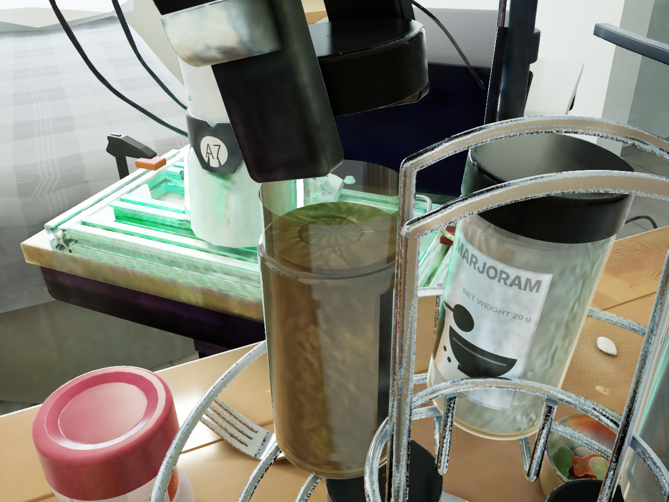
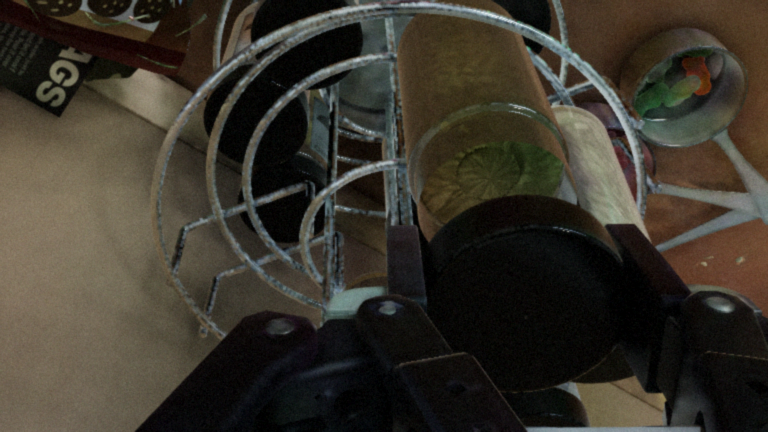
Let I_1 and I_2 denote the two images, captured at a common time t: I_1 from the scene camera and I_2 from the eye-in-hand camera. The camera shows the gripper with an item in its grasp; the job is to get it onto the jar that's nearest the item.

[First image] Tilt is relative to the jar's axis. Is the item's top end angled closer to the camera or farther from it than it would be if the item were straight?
It's angled farther from the camera.
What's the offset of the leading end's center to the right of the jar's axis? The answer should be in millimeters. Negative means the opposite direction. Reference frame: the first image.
0.4
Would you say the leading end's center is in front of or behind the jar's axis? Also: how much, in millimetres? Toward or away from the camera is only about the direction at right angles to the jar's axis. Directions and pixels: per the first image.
in front, 0.1 mm
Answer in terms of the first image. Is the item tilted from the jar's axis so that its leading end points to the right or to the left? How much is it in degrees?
right, 6°
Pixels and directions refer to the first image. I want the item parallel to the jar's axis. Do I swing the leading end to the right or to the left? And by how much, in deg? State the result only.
left, 6°
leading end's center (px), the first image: [334, 89]
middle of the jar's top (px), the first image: [335, 232]
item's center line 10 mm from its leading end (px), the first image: [328, 47]
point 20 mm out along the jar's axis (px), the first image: [334, 163]
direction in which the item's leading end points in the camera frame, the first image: [0.13, 0.87, 0.48]
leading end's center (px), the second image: [516, 281]
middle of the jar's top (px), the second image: [489, 178]
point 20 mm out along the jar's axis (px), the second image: [502, 226]
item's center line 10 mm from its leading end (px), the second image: [523, 309]
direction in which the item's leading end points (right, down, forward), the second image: [0.00, -0.53, 0.85]
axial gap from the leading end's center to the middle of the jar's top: 39.1 mm
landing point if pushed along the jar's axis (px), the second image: [490, 179]
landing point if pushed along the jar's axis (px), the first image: [337, 232]
